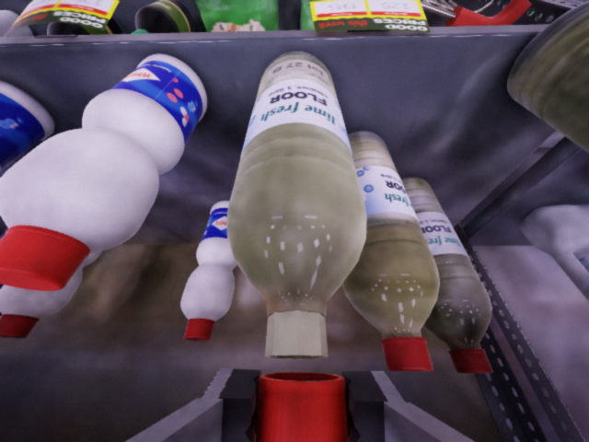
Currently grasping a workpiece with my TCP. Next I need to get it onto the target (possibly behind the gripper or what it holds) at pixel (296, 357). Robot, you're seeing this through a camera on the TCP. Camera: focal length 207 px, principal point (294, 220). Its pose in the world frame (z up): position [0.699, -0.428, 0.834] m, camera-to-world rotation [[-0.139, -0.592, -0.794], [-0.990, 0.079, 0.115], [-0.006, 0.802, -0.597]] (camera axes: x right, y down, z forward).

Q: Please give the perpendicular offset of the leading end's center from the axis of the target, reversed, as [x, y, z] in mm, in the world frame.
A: [-6.1, 2.8, 0.0]
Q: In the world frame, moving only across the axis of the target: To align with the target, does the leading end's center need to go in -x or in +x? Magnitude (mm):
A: Hard to tell from this view: probably between 15 mm -x and 3 mm -x. A closer look or another angle would help.
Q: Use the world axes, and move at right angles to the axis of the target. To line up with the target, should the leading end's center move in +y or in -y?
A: +y
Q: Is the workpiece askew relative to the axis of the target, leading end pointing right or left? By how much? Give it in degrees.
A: 1° right
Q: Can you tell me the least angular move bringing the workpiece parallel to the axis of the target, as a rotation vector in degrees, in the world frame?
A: [1, 5, 0]
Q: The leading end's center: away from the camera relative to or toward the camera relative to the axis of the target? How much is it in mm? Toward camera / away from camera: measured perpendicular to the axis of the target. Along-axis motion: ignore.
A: Hard to tell from this view: probably between 21 mm toward and 3 mm away. I'd look again from closer, or from another side.
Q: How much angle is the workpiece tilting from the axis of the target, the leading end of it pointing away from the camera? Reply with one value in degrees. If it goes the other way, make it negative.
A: -5
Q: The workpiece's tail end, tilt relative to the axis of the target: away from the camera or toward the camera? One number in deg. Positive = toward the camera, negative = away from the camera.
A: -5
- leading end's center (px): (301, 376)
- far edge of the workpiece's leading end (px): (301, 372)
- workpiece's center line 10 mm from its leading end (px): (301, 413)
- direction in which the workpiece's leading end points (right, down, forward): [0.01, -0.85, 0.53]
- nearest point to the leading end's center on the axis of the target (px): (296, 376)
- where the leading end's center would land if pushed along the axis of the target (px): (301, 356)
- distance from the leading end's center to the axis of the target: 7 mm
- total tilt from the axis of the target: 5°
